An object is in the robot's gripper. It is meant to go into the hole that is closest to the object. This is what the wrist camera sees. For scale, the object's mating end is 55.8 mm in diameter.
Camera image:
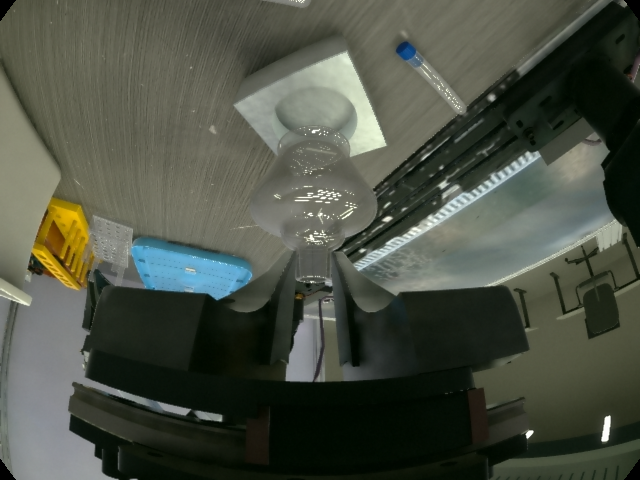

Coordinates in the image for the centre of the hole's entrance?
(314,122)

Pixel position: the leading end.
(313,148)

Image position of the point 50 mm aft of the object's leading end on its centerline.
(312,213)

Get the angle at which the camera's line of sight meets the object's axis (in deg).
51°

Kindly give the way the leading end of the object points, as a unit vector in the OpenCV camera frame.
[0.00, -0.95, 0.32]

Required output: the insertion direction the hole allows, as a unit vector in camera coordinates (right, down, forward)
[-0.02, -0.87, 0.48]

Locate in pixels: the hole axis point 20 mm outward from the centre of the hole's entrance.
(314,140)

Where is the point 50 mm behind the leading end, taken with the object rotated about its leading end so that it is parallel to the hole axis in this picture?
(314,206)

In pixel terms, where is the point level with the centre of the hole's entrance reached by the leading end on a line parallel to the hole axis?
(313,131)

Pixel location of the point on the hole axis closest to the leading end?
(314,139)

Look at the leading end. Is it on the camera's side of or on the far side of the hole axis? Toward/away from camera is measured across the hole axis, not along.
Far side

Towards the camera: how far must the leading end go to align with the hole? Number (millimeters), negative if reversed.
8.2

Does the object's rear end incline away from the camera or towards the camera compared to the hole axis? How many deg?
Away, 10°

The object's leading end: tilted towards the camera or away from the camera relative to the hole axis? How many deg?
Towards, 10°

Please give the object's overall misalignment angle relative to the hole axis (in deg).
10°
